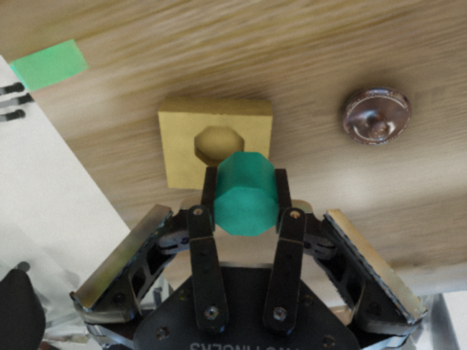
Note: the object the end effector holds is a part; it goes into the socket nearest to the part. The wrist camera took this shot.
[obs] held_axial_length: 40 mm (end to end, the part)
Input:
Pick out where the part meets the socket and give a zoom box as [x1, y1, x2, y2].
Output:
[180, 80, 340, 240]
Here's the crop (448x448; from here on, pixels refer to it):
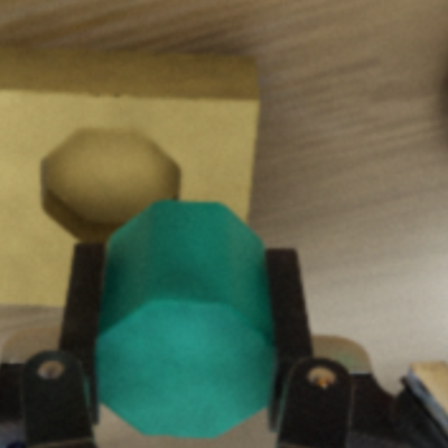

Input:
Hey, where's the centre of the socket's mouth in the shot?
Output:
[110, 189]

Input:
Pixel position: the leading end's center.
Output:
[184, 266]

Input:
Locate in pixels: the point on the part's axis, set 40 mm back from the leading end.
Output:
[183, 374]

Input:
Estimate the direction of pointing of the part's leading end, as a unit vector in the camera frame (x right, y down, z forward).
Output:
[0.04, -0.56, 0.83]

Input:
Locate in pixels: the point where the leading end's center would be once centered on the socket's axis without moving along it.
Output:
[97, 262]

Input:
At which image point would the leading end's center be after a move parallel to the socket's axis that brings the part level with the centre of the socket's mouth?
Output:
[187, 192]

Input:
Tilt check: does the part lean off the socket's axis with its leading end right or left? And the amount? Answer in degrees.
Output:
0°

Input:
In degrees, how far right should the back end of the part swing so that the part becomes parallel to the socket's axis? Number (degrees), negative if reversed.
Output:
0

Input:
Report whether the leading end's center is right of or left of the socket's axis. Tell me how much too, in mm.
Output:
right, 21.4 mm

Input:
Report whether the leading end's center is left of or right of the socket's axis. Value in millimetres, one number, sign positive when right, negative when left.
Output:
21.4

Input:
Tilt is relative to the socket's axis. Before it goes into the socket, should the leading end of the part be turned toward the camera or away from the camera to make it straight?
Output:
toward
